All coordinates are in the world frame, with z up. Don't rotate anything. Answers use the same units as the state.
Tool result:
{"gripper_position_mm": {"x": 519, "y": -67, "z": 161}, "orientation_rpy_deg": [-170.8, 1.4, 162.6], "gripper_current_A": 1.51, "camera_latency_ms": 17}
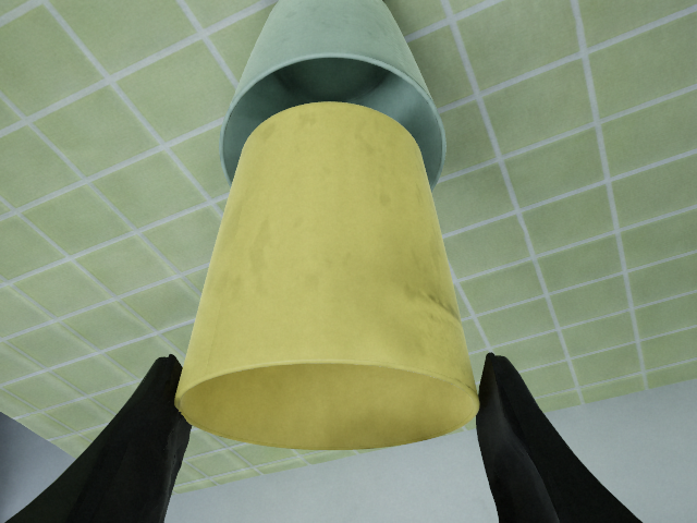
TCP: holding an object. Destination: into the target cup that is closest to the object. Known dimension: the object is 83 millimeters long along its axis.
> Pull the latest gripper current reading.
1.51 A

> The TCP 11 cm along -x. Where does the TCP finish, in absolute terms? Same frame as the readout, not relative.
{"x": 409, "y": -67, "z": 161}
